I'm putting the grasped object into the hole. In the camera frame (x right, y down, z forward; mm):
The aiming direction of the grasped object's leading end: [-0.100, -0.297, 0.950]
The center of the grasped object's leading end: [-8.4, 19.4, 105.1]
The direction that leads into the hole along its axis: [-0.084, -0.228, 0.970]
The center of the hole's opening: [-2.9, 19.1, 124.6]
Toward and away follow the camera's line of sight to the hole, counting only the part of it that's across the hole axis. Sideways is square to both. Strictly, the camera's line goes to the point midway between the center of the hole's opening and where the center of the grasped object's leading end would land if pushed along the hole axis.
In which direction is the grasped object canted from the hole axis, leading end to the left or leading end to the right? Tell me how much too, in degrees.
1 deg left

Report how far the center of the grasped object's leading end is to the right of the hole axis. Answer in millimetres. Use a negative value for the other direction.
-6.7

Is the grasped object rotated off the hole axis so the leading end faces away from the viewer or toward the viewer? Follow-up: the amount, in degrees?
4 deg toward

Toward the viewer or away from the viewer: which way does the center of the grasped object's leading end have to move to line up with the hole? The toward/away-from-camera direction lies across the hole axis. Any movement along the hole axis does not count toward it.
Away
